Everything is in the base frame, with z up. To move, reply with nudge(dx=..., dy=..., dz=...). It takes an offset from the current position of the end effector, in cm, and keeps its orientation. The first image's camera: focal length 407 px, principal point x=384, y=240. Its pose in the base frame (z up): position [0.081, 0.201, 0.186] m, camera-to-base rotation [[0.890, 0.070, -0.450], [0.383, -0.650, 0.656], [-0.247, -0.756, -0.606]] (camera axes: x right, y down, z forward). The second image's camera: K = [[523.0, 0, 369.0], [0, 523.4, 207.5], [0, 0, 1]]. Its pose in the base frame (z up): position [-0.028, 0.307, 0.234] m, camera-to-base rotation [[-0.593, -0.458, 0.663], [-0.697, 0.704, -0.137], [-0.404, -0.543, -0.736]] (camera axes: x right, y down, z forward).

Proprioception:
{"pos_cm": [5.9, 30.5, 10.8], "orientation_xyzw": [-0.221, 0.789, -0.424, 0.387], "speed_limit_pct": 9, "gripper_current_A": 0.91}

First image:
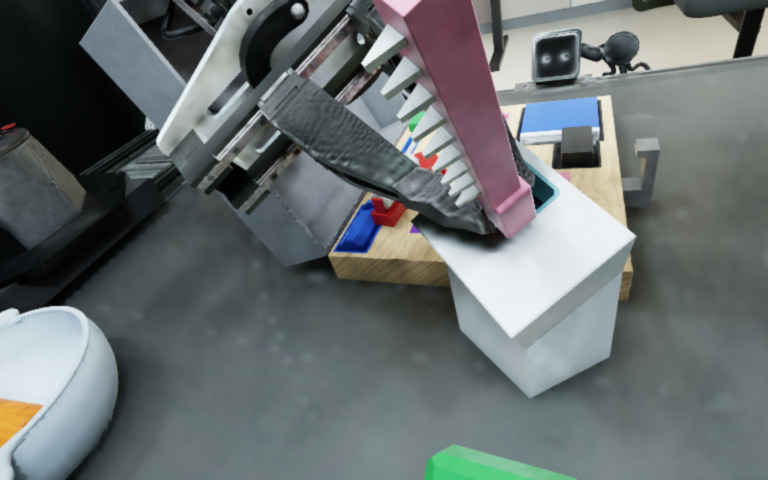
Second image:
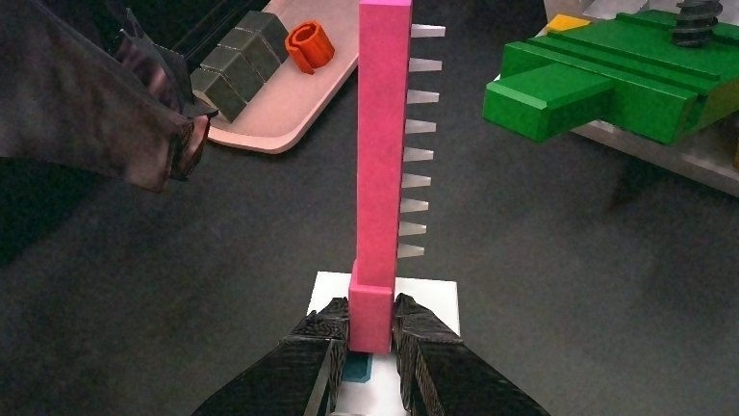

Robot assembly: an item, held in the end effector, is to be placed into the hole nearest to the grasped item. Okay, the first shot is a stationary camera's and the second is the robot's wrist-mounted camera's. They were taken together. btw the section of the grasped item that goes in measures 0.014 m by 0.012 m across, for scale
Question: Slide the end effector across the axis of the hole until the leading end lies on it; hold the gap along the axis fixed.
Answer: nudge(dx=0.2, dy=0.8, dz=0.5)
